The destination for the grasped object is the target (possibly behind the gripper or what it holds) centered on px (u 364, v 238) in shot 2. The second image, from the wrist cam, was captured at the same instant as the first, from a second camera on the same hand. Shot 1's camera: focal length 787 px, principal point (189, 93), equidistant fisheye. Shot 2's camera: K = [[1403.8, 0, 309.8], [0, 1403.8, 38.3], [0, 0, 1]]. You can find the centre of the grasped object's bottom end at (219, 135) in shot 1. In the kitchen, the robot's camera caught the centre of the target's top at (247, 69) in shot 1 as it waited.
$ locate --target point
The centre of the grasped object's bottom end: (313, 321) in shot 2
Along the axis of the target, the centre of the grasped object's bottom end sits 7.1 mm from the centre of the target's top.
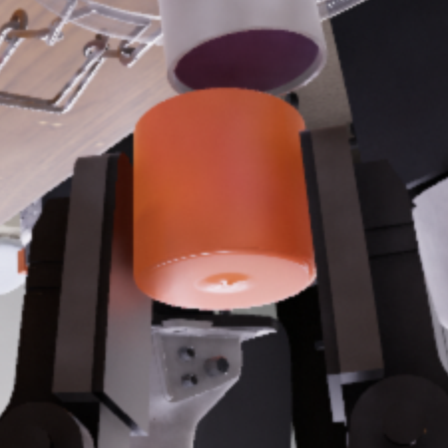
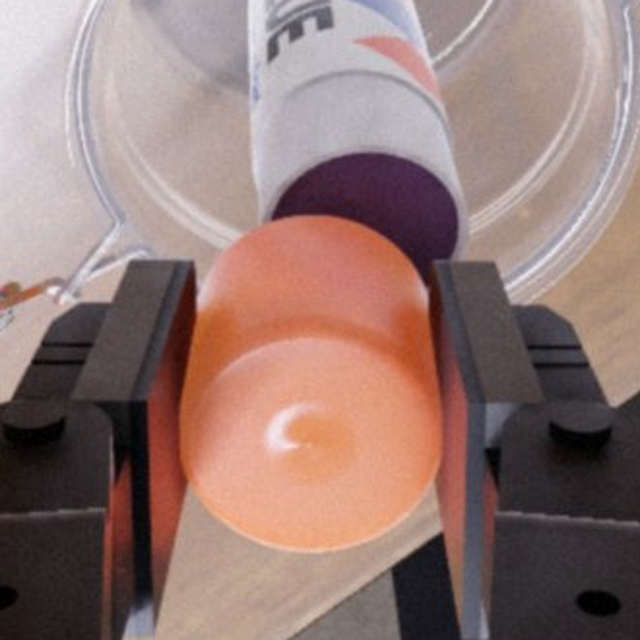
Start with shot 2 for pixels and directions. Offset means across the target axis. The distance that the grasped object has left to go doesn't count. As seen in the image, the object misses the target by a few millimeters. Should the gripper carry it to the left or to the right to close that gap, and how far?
To the right, 7 mm
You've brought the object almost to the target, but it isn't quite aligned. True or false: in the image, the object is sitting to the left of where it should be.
True
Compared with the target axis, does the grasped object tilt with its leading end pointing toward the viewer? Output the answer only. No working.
No
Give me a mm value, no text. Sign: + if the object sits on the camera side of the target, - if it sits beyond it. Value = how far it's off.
-6
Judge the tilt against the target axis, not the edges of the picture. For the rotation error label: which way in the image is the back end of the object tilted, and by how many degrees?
Left, 3°
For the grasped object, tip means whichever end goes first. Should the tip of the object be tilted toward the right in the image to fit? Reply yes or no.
no
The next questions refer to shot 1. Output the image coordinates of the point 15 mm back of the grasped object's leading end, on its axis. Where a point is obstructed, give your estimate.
(223, 221)
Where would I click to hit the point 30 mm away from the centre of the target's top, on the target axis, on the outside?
(278, 258)
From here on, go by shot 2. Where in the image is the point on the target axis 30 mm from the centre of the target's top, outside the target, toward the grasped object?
(389, 402)
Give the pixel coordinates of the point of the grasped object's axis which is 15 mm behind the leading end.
(311, 391)
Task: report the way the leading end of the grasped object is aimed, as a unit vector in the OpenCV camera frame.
[0.01, -0.30, 0.96]
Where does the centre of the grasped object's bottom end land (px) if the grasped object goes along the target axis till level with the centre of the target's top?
(310, 286)
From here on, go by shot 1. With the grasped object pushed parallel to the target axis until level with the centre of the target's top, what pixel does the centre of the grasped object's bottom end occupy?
(213, 95)
